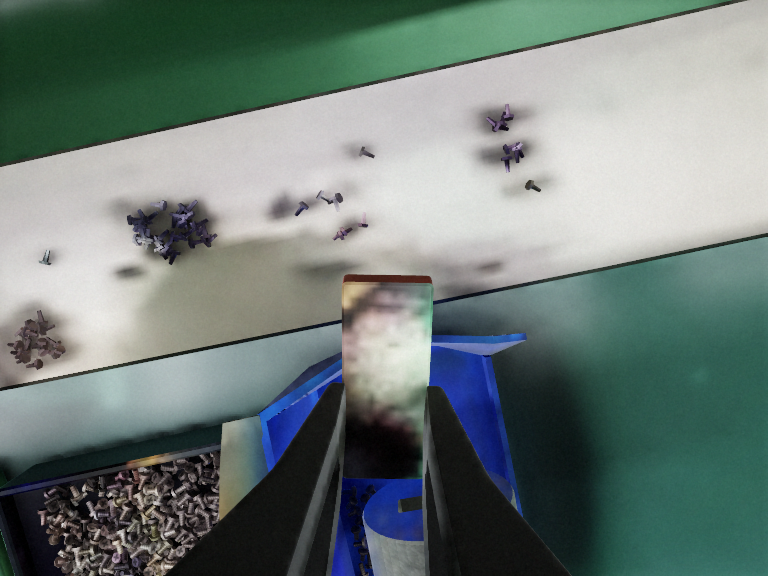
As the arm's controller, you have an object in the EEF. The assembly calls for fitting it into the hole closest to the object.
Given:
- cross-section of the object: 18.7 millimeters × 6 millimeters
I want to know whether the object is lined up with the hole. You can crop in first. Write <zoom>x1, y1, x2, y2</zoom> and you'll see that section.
<zoom>170, 146, 600, 576</zoom>
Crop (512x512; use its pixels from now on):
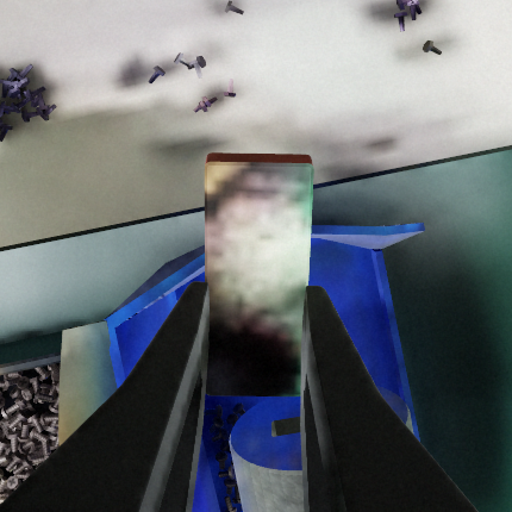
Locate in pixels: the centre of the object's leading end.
[253, 388]
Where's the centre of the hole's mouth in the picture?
[318, 421]
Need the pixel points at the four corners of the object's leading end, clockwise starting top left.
[206, 378], [300, 379], [303, 398], [205, 397]
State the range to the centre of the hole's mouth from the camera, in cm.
15.9 cm
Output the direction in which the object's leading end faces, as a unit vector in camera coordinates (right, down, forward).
[-0.02, 0.95, 0.33]
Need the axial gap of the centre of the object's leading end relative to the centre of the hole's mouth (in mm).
13.1 mm
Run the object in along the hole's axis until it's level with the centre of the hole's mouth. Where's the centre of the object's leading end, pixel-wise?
[266, 451]
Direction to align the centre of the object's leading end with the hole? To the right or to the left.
right
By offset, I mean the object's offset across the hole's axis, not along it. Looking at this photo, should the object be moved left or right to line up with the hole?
It should be moved right.
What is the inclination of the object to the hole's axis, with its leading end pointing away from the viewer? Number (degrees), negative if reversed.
13.3
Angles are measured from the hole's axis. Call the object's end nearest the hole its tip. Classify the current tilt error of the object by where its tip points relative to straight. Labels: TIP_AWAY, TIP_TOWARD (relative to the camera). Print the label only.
TIP_AWAY
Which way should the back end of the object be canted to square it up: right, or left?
It should be canted left.
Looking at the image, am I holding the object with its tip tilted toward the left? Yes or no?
Yes
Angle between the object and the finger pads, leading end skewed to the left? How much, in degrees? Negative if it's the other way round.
-0.6
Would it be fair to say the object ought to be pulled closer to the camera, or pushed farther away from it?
pushed
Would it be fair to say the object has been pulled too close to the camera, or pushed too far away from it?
pulled
